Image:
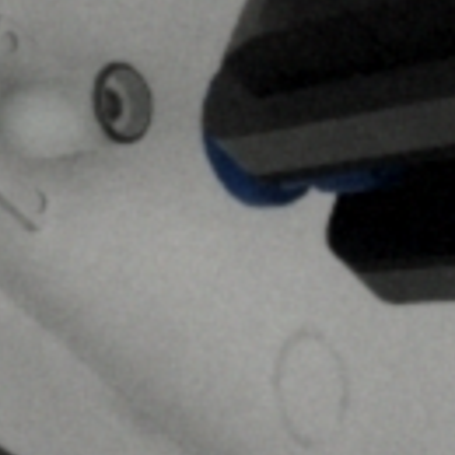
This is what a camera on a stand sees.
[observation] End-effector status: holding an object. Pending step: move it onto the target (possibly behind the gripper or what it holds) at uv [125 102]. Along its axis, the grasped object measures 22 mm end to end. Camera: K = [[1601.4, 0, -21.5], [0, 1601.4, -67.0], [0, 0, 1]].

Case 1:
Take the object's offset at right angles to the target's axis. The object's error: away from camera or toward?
Away from the camera.

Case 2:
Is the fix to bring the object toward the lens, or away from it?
Toward the lens, 3 mm.

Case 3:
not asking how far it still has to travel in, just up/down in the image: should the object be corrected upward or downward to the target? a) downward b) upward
b

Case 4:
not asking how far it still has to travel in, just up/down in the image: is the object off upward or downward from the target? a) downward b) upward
a
